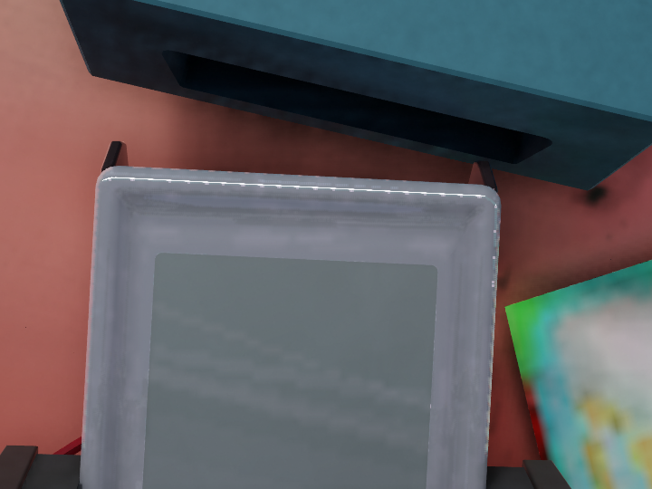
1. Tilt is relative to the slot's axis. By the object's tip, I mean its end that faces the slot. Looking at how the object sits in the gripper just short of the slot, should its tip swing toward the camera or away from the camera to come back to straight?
Its tip should swing 17° away from the camera.
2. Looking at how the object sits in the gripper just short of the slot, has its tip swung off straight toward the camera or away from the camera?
Its tip has swung 17° toward the camera.
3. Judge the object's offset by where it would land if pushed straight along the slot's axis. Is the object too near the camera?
Yes
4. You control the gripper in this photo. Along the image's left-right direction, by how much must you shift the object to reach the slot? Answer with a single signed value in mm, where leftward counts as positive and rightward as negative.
-6.2 mm
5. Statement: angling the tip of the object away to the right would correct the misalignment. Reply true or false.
true
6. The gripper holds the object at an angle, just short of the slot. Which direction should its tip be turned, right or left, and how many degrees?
Right, 10 degrees
